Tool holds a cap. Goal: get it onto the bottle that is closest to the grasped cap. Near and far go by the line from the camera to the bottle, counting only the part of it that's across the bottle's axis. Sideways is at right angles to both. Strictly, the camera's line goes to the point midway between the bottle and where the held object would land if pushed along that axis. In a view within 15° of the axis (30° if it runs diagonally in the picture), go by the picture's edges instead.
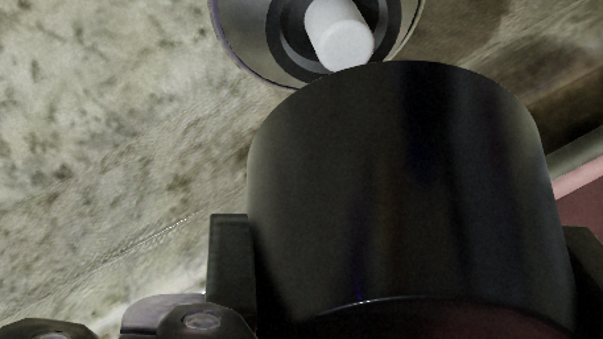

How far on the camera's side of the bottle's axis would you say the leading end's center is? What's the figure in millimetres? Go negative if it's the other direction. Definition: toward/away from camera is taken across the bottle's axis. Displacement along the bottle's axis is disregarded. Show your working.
Leading end at (390, 168), bottle at (347, 49)
Gap along the axis ≈ 33.8 mm
Pushed straight on, it lands at (350, 86)
Its miss has a component of 35.1 px away from the camera
Scale that way ≈ 4.26 px/mm
Offset = 35.1 / 4.26 = 8.2 mm
Final answer: -8.2
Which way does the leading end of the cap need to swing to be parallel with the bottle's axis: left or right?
Left
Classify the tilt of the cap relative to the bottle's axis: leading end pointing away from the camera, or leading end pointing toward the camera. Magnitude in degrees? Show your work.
Leading end at (390, 168)
30 mm back along its center line: (404, 305)
If it were straight, that would be at (438, 266)
The difference has a component of 28.2 px away from the camera
At about 4.93 px/mm, that's 28.2 / 4.93 = 5.7 mm
Its tail end leans asin(5.7 / 30) = 11° that way, so its leading end points toward the camera
Final answer: 11 degrees toward
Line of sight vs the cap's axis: 47 degrees
